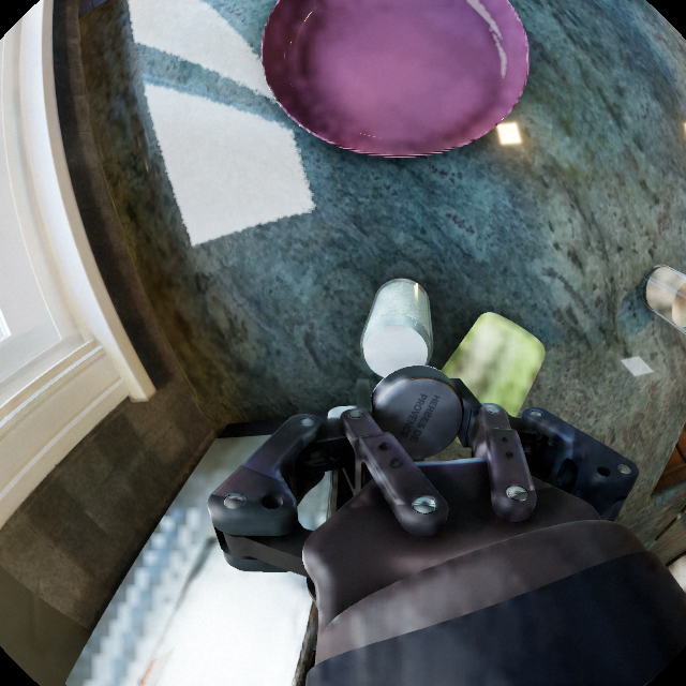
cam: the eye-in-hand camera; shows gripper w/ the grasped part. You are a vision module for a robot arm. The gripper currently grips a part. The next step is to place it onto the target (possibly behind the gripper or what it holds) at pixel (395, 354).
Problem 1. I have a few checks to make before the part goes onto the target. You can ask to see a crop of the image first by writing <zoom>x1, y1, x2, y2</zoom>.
<zoom>270, 250, 500, 480</zoom>
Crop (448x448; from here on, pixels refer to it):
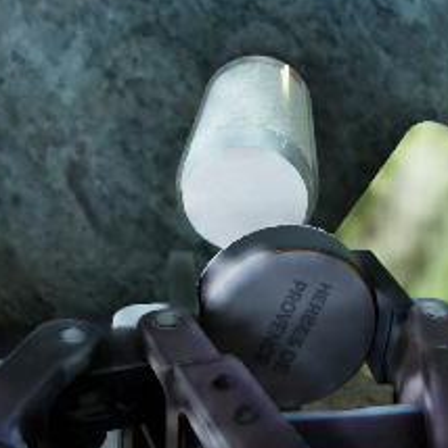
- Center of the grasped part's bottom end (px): [280, 306]
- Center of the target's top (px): [244, 203]
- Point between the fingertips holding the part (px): [269, 281]
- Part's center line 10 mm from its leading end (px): [286, 324]
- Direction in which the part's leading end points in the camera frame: [0.05, -0.27, 0.96]
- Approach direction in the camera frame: [0.21, -0.46, 0.87]
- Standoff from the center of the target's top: 33.8 mm
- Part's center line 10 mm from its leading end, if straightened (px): [279, 331]
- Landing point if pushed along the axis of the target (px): [282, 235]
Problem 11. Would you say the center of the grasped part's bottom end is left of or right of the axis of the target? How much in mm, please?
11.8 mm right
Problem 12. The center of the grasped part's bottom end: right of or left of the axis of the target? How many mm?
11.8 mm right
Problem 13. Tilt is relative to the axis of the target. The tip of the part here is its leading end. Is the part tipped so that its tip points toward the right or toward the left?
Its tip points toward the left.
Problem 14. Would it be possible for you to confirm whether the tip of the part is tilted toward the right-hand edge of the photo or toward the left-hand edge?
It is tilted toward the left-hand edge.
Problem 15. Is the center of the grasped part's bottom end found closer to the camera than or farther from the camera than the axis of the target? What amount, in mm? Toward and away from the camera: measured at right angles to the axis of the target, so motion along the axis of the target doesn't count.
10.2 mm farther
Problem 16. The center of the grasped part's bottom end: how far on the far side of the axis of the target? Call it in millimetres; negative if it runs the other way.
10.2
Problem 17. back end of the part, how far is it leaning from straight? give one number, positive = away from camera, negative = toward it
-12°
